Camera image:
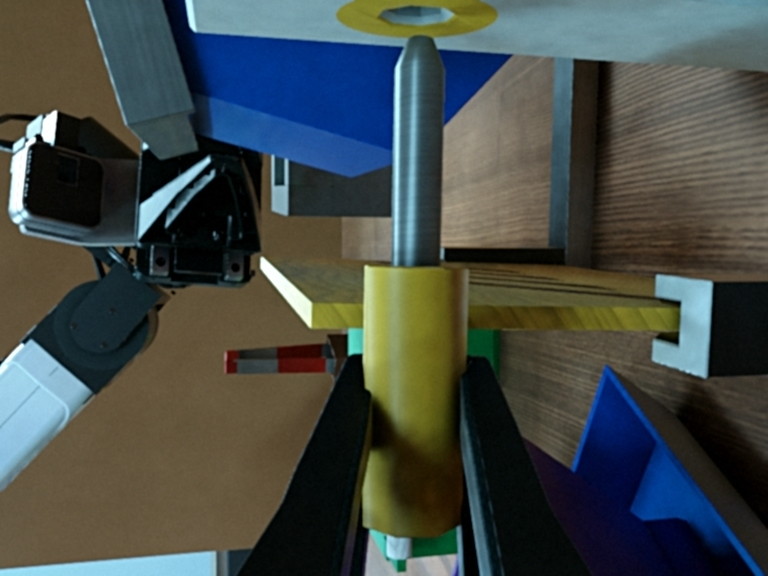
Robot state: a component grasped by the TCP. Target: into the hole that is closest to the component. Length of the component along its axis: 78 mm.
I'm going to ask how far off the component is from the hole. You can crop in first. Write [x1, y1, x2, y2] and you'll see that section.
[260, 0, 570, 310]
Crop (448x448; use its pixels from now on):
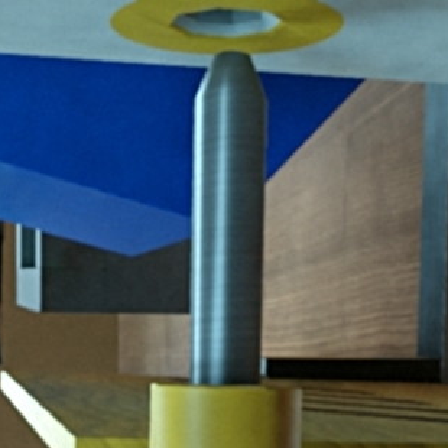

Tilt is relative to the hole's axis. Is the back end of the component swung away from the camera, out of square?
No
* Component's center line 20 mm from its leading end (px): [228, 238]
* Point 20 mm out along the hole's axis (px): [223, 207]

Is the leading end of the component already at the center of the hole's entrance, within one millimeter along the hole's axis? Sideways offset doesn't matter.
No

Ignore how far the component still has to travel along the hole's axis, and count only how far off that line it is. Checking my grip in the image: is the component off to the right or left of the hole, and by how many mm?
Right, 0.7 mm

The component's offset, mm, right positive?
0.7 mm
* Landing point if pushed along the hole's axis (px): [232, 20]
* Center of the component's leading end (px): [232, 54]
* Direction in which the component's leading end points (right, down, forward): [0.02, -1.00, -0.06]
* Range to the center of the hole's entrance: 12.4 cm
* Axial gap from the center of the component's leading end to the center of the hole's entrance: 3.7 mm
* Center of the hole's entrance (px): [226, 25]
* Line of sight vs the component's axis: 74.2°

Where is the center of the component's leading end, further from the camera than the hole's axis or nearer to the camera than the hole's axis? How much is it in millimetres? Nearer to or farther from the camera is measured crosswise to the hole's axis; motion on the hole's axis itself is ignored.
Nearer, 2.0 mm

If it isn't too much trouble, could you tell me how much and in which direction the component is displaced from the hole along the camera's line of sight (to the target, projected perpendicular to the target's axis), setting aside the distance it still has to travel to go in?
2.0 mm toward the camera
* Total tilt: 1.7°
